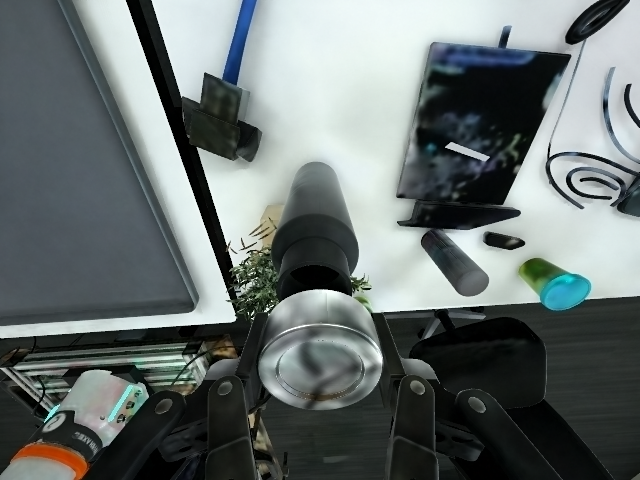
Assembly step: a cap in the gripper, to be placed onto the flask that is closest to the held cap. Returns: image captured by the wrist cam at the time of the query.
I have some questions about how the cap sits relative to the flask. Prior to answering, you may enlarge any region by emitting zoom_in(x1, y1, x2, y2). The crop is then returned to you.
zoom_in(220, 210, 400, 390)
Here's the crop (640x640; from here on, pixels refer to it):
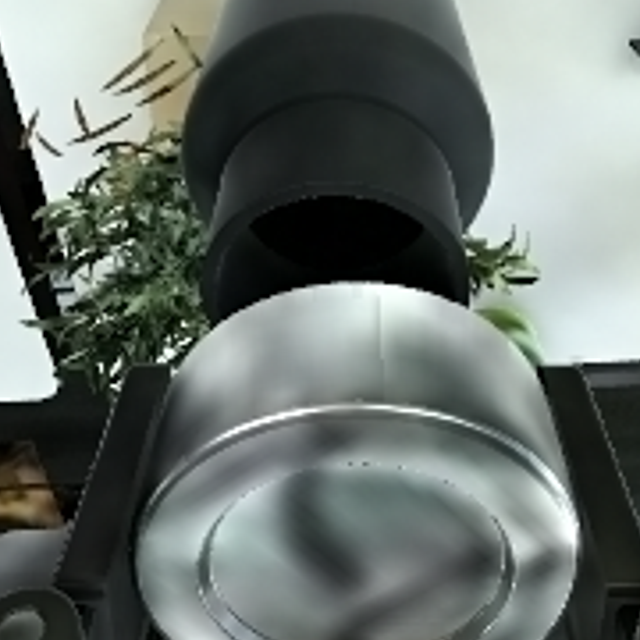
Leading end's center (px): (355, 437)
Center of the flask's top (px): (335, 296)
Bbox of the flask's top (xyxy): [199, 182, 472, 393]
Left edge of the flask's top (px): (197, 295)
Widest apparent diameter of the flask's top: 273 px
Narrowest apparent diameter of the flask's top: 211 px
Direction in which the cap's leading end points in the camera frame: [-0.01, -0.42, 0.91]
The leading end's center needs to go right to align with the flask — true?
No
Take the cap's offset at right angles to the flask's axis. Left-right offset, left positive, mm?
-3 mm
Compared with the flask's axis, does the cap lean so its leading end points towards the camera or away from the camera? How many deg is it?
Away, 3 degrees
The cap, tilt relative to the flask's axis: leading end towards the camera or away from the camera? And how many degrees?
Away, 3 degrees
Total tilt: 3 degrees
